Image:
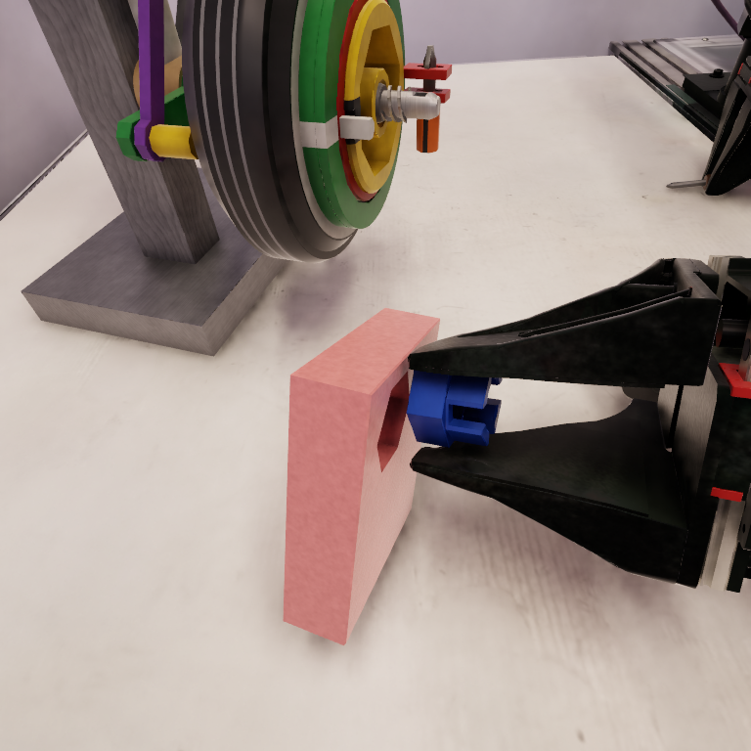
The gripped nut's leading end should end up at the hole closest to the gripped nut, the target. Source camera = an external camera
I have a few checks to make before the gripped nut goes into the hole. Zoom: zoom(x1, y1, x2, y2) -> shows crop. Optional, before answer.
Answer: zoom(280, 210, 540, 470)
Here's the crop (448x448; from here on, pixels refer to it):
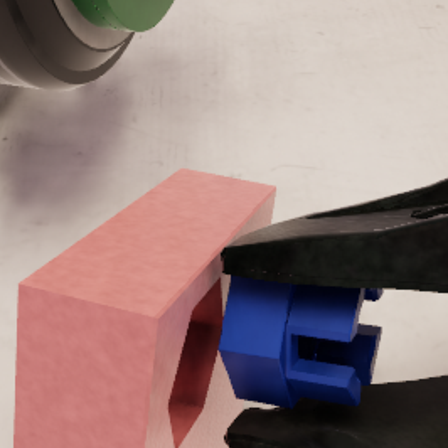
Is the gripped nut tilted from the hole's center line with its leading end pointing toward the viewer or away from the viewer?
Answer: away
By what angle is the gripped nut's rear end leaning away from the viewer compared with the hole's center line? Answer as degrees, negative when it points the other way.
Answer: -9
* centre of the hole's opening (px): [198, 363]
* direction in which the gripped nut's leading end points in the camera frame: [-0.90, -0.12, 0.43]
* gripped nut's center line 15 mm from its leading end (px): [321, 327]
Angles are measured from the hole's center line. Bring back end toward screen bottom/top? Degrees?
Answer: Toward screen bottom, 5°
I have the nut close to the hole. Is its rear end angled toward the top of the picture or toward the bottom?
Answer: Top
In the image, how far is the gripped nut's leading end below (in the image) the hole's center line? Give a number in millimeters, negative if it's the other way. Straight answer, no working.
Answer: -11.4
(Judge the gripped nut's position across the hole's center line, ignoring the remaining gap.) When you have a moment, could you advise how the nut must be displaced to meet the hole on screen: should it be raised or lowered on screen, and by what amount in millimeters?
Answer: Lowered, 11.4 mm
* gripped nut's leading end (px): [249, 317]
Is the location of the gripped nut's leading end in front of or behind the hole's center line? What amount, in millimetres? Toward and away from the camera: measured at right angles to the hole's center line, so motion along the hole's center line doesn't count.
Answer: 7.4 mm behind
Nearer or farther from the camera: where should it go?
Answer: nearer
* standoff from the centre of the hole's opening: 6.3 mm
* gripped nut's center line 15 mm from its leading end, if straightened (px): [322, 334]
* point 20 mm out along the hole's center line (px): [297, 389]
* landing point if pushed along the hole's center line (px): [219, 310]
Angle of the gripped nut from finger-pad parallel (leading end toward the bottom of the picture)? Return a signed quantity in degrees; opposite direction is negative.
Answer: 0
